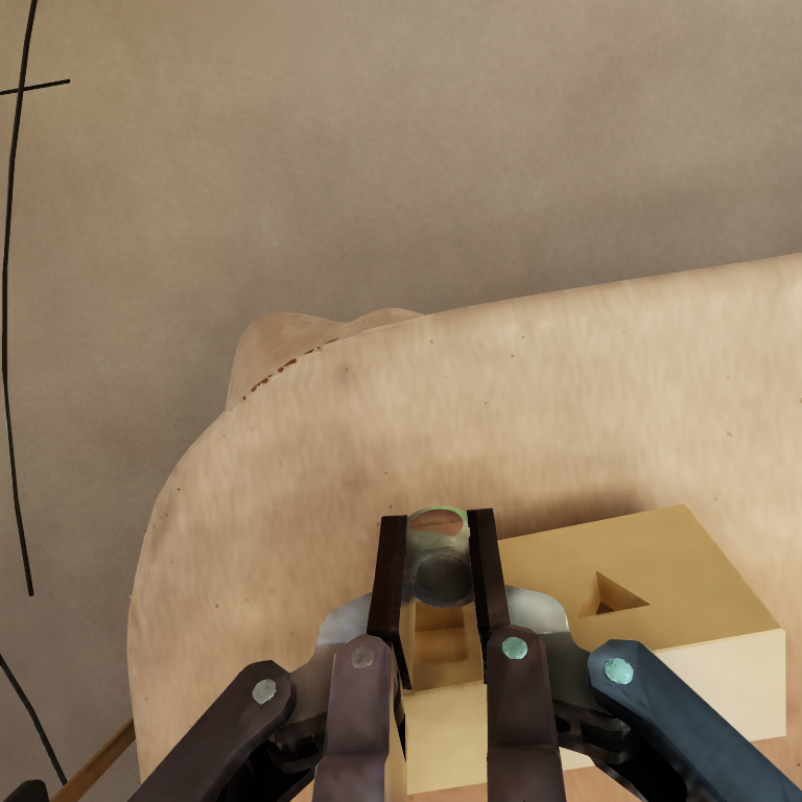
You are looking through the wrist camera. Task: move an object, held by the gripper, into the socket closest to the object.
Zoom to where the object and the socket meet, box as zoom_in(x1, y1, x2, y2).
zoom_in(320, 460, 600, 740)
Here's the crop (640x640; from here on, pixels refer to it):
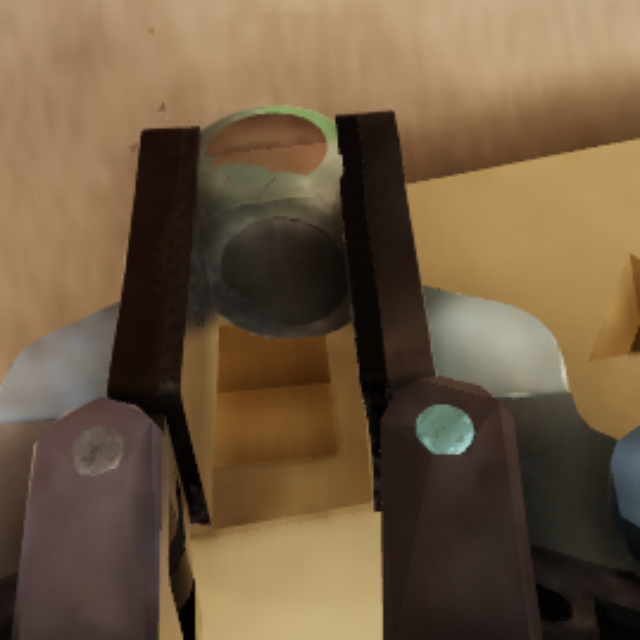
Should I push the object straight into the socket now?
No. Move the object 9.6 mm to the left and 2.1 mm away from the viewer. Then slide it straight in.
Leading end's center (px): (295, 285)
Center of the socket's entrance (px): (240, 389)
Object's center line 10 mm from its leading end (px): (278, 215)
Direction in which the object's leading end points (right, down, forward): [0.22, 0.90, 0.37]
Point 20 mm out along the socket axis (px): (201, 260)
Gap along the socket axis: 14.4 mm
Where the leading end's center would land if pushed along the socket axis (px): (320, 379)
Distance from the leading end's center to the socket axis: 9.8 mm
